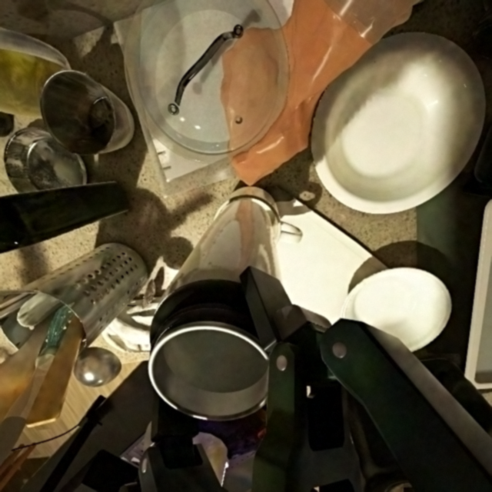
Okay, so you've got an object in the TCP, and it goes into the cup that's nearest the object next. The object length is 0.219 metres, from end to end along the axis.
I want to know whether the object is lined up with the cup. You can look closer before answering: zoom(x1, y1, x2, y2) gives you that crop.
zoom(100, 120, 380, 400)
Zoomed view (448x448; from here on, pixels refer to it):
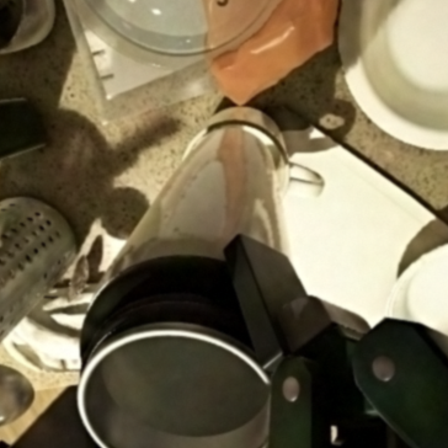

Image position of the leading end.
(230, 171)

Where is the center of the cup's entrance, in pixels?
(234, 175)

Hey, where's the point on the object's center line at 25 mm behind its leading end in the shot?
(228, 181)

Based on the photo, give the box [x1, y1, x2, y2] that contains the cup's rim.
[185, 124, 284, 221]

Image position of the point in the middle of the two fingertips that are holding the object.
(179, 308)

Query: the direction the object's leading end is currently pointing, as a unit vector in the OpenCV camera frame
[0.05, -0.36, 0.93]

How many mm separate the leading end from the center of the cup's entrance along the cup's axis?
Can't tell exactly at this size: probably 5 to 38 mm. A closer look would help.

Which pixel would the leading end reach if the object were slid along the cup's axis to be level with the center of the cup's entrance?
(232, 164)

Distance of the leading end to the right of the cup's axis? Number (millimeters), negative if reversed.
-4.1

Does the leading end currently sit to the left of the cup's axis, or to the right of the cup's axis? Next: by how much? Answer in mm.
Left, 4.1 mm

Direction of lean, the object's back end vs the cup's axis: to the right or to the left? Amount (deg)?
Right, 1°

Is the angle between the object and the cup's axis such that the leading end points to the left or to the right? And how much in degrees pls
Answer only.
Left, 1°

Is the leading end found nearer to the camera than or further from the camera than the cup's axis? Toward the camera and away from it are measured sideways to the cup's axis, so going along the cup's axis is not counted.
Nearer

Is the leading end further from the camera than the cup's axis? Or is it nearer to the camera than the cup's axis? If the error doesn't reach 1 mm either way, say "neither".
Nearer

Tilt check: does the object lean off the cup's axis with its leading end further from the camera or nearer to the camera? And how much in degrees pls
Nearer, 1°
